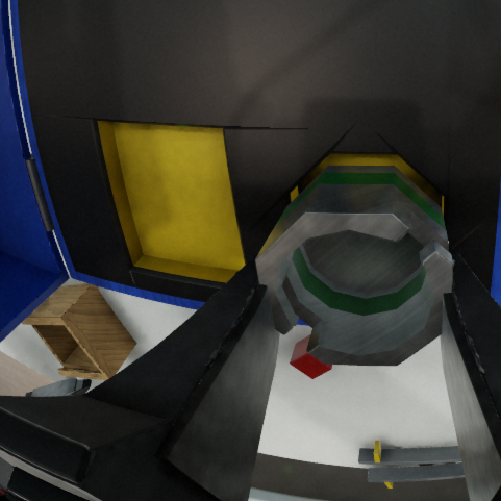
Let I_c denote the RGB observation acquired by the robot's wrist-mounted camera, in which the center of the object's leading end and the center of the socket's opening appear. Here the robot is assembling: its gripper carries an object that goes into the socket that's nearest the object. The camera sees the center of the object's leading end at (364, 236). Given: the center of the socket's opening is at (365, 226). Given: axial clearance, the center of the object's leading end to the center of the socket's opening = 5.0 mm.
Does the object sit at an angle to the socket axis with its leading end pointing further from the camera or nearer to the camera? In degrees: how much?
Further, 5 degrees
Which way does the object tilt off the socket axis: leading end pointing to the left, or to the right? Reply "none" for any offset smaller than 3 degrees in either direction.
none
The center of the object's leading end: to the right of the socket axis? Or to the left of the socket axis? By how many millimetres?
0 mm
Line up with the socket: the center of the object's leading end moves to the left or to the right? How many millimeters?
0 mm
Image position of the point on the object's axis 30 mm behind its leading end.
(353, 299)
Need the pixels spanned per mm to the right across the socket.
3.5
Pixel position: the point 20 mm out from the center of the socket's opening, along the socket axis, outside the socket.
(357, 267)
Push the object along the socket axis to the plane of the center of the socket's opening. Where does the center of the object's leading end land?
(366, 226)
